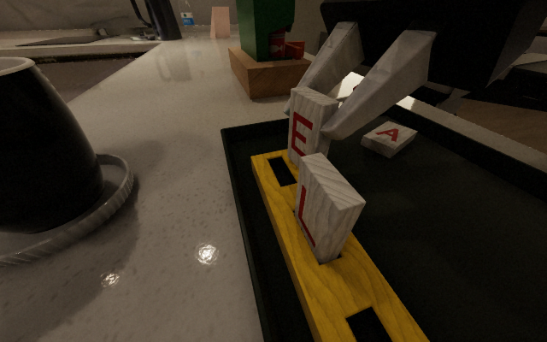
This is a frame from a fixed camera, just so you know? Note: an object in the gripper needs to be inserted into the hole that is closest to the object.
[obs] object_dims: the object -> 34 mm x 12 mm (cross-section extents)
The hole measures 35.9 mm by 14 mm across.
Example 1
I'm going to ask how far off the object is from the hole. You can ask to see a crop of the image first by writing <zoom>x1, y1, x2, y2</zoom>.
<zoom>250, 60, 400, 210</zoom>
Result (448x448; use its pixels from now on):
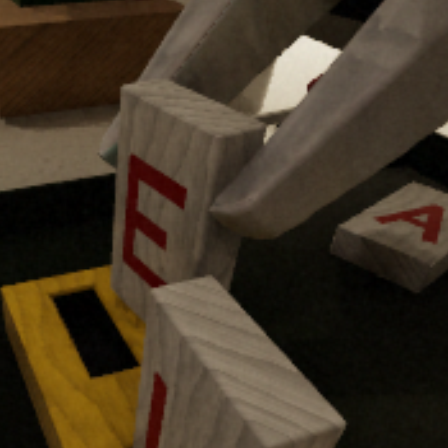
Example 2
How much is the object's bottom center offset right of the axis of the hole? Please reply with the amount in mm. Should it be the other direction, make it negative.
18
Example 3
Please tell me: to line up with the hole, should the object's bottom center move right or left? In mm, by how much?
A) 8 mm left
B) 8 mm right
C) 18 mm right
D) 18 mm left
D
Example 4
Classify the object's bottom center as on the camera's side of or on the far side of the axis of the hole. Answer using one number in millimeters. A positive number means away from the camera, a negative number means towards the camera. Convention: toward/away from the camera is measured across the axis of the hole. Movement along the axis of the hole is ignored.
3
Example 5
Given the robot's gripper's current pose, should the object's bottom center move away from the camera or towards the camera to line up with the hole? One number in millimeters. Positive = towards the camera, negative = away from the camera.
3
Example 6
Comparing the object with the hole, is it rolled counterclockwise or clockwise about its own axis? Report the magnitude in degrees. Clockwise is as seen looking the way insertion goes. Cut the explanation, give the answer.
9° counterclockwise
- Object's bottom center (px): (160, 315)
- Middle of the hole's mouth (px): (92, 326)
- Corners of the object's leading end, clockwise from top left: (108, 288), (143, 277), (218, 345), (179, 360)
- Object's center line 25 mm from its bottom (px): (170, 235)
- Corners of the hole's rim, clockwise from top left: (48, 293), (94, 283), (144, 364), (90, 378)
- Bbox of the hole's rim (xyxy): [48, 283, 144, 378]
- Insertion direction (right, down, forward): [0.01, 0.75, 0.67]
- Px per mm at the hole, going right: 3.6
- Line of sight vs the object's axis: 51°
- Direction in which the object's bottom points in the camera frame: [0.01, 0.75, 0.66]
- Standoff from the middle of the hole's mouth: 3 mm
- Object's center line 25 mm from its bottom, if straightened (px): (170, 235)
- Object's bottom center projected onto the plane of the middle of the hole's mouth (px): (158, 323)
